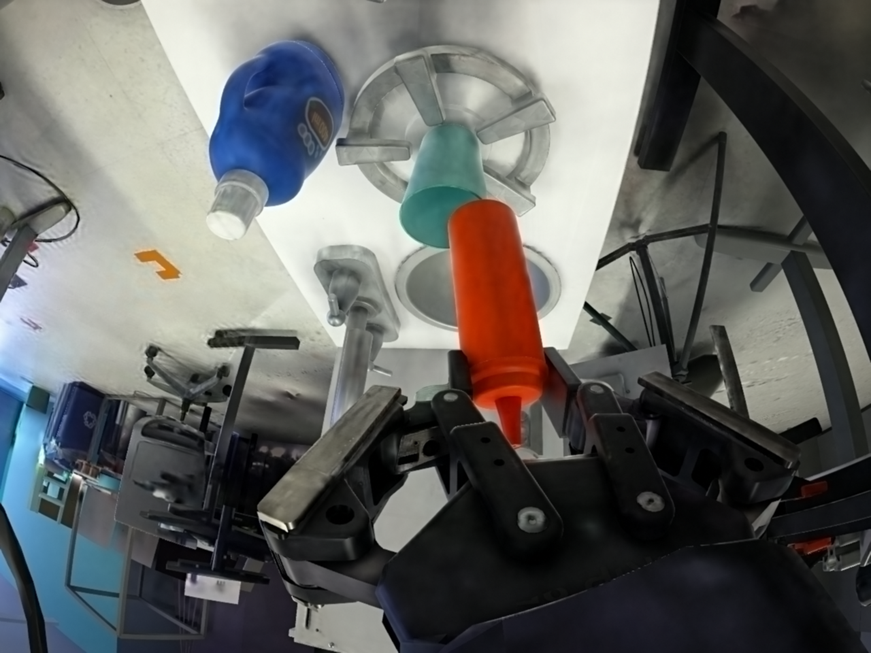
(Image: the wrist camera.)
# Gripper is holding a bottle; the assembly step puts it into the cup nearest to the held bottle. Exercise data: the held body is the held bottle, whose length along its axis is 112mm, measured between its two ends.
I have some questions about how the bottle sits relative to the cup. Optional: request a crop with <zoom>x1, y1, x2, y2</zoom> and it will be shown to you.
<zoom>330, 100, 730, 500</zoom>
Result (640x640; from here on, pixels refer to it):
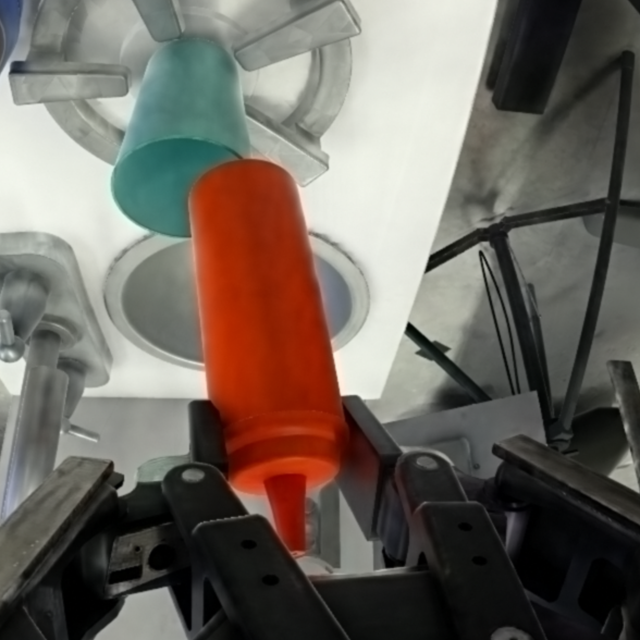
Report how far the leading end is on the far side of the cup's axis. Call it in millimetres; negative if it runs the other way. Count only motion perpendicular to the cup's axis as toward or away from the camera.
-5.9
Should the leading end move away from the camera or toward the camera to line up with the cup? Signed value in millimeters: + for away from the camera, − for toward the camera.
5.9
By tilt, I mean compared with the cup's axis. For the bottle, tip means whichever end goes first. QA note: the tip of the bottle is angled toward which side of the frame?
Left
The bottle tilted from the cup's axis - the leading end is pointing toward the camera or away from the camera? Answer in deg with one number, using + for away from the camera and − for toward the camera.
-0.2
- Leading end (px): (243, 197)
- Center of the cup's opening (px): (183, 191)
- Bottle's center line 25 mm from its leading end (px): (253, 258)
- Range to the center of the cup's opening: 22.0 cm
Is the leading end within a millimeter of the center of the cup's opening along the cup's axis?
No
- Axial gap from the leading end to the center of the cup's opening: 7.2 mm
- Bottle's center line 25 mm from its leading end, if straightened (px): (242, 257)
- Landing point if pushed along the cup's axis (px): (243, 181)
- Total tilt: 7.1°
